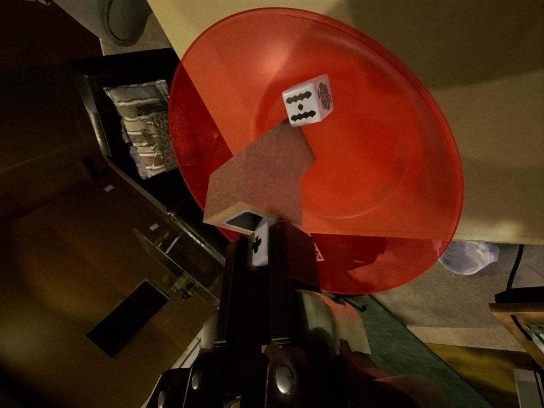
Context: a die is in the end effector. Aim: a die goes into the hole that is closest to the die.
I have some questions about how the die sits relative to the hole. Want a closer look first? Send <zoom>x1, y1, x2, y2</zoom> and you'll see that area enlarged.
<zoom>170, 160, 340, 330</zoom>
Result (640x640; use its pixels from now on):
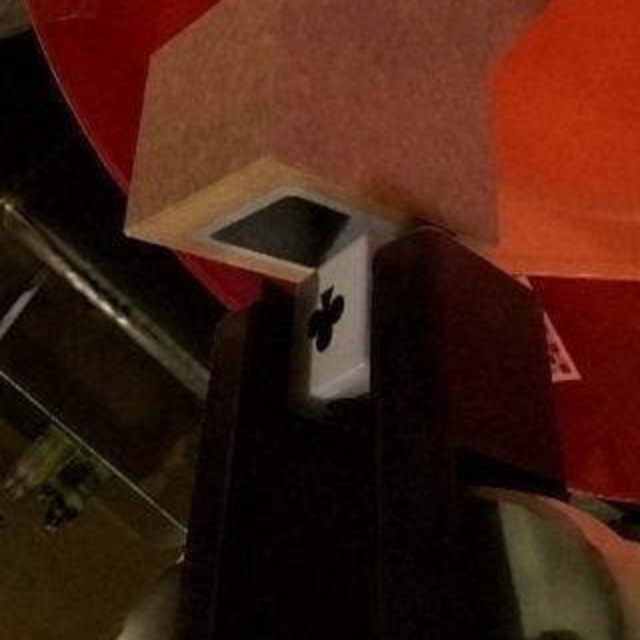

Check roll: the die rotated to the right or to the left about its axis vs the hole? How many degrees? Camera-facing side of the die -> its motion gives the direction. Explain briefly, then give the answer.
Across its leading end, its midline runs from [327, 252] to [438, 299]
Matched to the hole, that would run from [332, 249] to [433, 301]
So it's rolled about 6° to the left
Answer: 6° left

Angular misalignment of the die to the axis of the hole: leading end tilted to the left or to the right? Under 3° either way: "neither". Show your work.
Leading end at [385, 277]
10 mm back along its center line: [384, 358]
If it were straight, that would be at [385, 364]
The difference has a component of 2.0 px to the left
At about 9.14 px/mm, that's 2.0 / 9.14 = 0.2 mm
Its back end leans asin(0.2 / 10) = 1° that way, so its leading end points to the right
Answer: neither

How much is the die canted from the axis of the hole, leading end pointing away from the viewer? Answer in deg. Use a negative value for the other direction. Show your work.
If it were straight, the die would be seen about 72° from end-on
It's seen about 60° from end-on
Its back end leans 72 - 60 = 12° toward the viewer, so its leading end points away from the viewer
Answer: +12

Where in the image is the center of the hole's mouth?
[304, 236]

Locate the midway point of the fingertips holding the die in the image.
[376, 301]

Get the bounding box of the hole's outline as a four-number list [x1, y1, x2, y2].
[200, 193, 408, 269]

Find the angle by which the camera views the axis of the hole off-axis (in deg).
69

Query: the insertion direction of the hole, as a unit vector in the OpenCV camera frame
[0.00, -0.90, 0.44]

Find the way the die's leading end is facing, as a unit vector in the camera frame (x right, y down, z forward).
[0.01, -0.78, 0.62]

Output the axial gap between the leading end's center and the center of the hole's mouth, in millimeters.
4.9

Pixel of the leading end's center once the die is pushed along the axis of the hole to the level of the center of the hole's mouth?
[385, 237]
